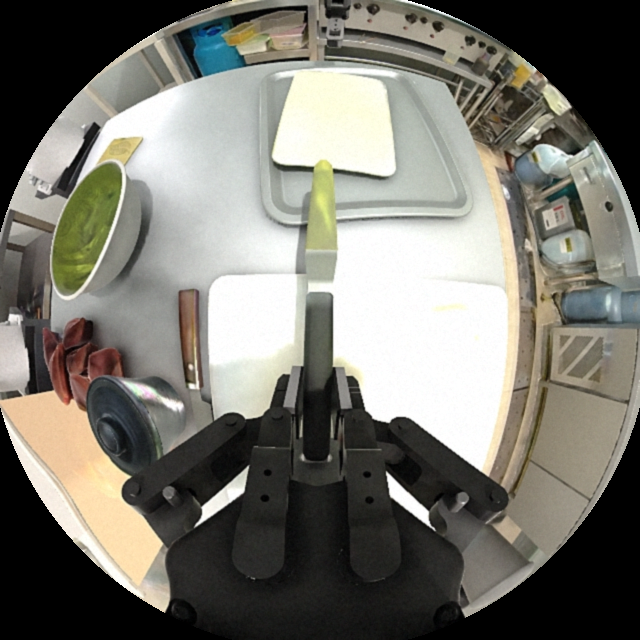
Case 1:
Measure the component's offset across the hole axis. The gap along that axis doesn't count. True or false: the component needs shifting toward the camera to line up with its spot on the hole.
False
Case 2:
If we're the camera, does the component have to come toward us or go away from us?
away from us
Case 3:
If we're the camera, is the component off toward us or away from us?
toward us
